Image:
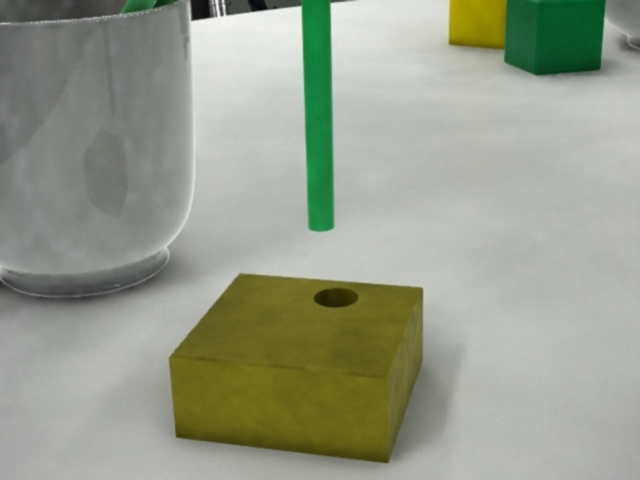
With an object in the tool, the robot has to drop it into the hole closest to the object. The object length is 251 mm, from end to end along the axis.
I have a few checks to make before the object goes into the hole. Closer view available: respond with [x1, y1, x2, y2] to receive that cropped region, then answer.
[230, 130, 450, 350]
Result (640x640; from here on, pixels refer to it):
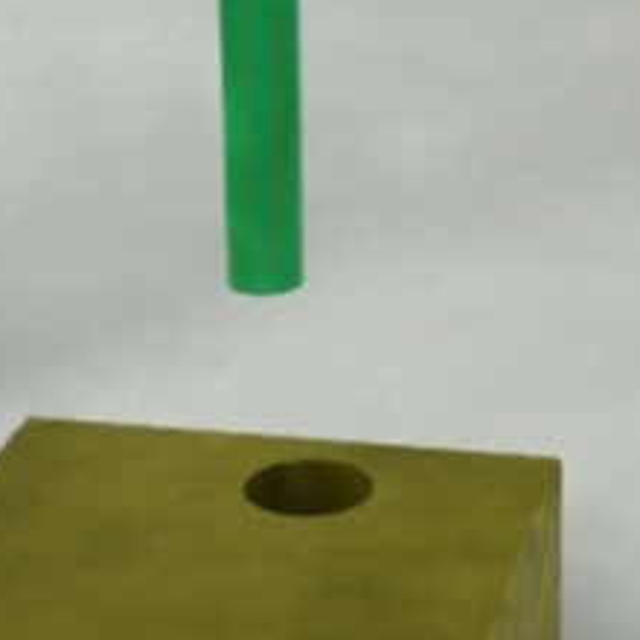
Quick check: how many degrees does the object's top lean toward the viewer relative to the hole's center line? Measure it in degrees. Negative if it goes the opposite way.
0.5
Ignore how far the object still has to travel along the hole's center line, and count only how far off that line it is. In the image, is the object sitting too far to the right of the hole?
No
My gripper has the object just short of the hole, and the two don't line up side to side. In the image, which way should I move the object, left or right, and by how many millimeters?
Right, 3.6 mm
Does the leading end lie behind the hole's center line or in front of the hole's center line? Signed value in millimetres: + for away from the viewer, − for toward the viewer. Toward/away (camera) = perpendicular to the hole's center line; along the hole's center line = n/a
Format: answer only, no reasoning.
3.1
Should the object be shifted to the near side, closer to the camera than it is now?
Yes
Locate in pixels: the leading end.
[265, 280]
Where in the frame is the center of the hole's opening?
[308, 487]
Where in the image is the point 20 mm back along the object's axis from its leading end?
[260, 80]
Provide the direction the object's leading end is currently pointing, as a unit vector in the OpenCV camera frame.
[0.03, 0.93, 0.37]
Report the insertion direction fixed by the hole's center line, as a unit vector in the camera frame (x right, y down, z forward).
[0.03, 0.93, 0.36]
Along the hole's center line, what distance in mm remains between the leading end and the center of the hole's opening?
20.4 mm
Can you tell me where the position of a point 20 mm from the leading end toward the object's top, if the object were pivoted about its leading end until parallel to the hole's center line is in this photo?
[260, 79]
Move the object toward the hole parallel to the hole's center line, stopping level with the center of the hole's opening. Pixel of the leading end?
[271, 475]
